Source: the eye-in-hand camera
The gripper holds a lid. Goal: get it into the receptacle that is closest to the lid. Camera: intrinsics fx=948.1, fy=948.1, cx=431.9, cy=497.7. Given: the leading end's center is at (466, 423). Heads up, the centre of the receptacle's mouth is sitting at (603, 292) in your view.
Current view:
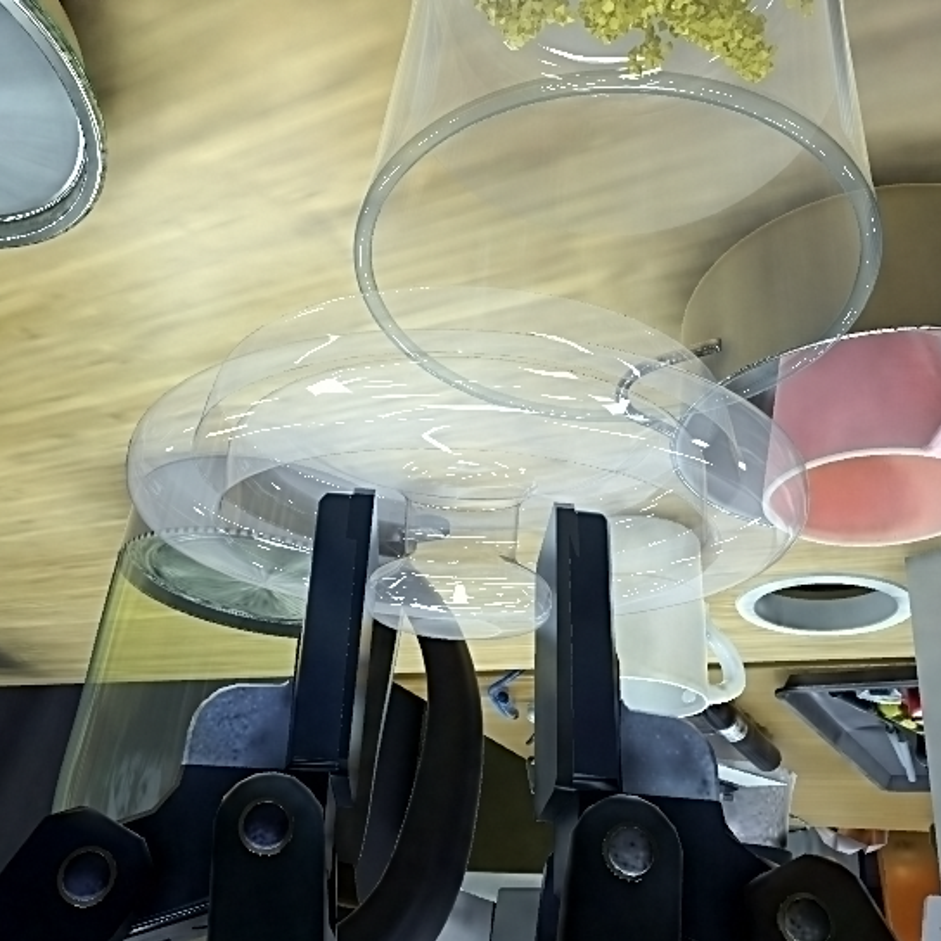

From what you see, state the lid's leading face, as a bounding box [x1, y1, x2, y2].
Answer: [215, 282, 726, 509]

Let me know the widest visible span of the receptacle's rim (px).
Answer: 494 px

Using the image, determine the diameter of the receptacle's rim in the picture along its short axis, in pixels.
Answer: 320 px

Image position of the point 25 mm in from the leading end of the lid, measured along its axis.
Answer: (458, 593)

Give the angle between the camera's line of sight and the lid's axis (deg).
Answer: 65 degrees

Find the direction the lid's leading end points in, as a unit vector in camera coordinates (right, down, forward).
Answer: [0.06, -0.93, 0.35]

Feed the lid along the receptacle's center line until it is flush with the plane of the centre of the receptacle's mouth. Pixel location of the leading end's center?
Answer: (490, 228)

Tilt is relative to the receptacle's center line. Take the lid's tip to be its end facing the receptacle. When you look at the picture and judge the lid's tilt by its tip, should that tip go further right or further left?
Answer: The tip should go further right.

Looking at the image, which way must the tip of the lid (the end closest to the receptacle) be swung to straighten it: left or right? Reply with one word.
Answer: right

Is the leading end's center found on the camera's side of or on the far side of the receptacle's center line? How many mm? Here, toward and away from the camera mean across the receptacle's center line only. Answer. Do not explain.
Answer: Camera's side, 14 mm

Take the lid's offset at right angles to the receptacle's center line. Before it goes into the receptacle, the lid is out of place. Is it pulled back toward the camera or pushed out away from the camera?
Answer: Pulled back

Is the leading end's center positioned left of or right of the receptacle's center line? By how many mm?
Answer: Left, 19 mm

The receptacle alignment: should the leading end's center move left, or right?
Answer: Right

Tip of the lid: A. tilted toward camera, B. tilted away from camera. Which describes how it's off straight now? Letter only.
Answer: A
